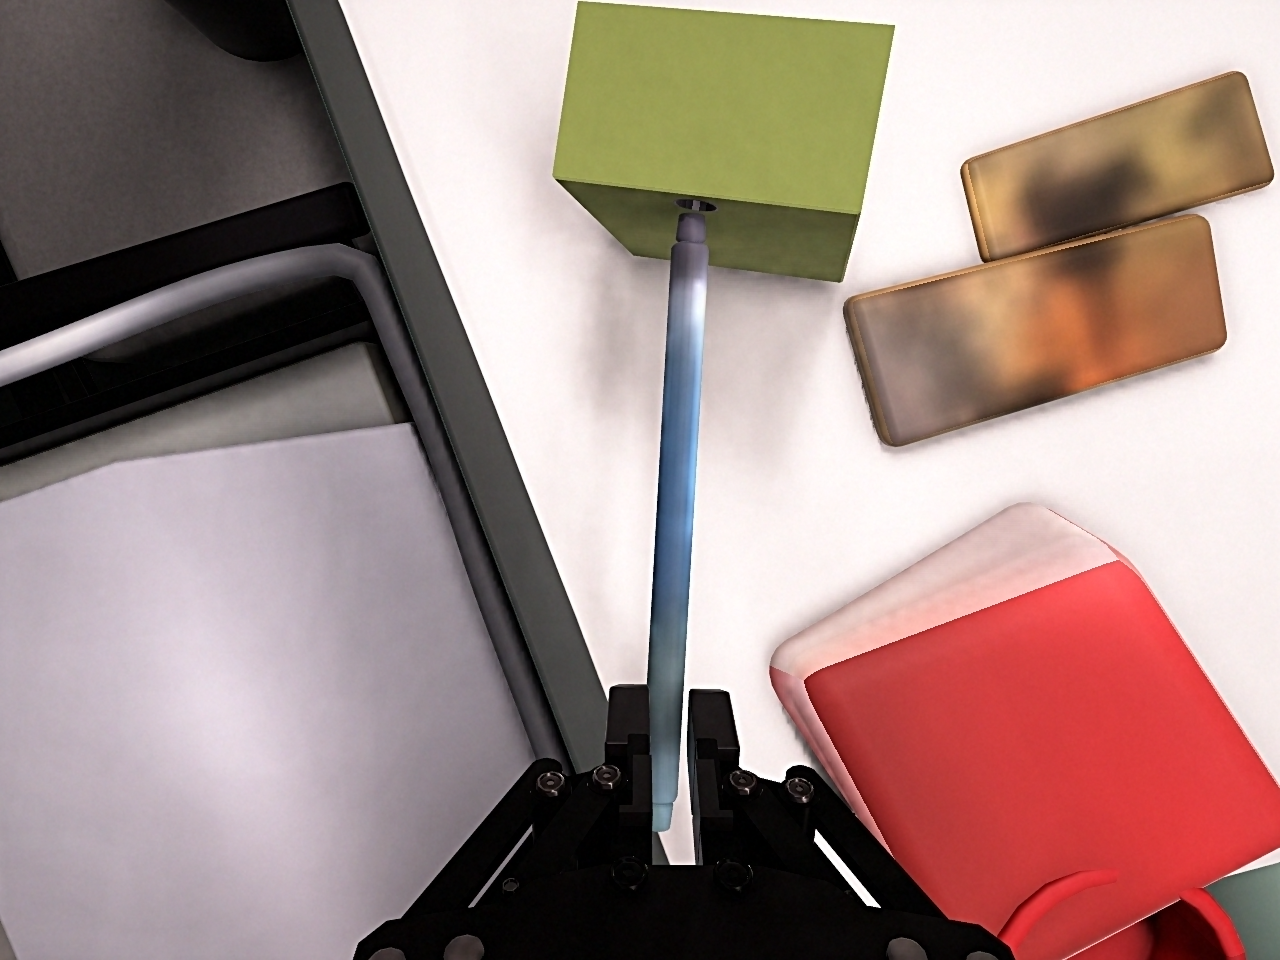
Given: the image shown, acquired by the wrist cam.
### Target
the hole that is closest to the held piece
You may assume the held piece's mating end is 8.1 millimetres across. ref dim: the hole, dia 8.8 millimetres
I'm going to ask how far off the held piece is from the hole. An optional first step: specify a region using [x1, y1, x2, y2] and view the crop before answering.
[610, 150, 810, 350]
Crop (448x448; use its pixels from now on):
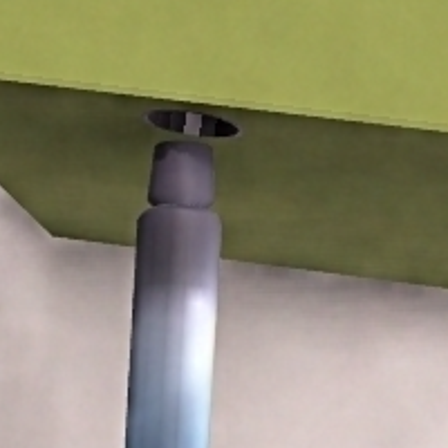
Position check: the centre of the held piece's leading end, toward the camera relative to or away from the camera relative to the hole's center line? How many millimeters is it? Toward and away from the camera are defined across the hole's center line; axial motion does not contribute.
0 mm
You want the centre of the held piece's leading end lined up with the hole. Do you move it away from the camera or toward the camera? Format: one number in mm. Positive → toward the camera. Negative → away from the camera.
0
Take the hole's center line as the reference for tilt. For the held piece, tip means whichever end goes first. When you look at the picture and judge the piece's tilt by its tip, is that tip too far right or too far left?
The tip is too far left.
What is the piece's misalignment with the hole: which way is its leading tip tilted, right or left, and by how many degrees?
Left, 6 degrees
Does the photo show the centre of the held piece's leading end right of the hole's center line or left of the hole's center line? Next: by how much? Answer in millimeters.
Left, 1 mm
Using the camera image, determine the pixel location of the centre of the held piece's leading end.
(183, 148)
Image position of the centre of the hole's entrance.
(193, 124)
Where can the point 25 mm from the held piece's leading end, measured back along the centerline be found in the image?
(168, 412)
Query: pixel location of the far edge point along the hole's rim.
(191, 134)
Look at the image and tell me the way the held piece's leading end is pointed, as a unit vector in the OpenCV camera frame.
[0.06, -1.00, -0.03]
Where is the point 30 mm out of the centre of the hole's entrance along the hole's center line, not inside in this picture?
(141, 439)
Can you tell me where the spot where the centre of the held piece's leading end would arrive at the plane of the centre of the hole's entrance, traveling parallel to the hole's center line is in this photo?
(187, 124)
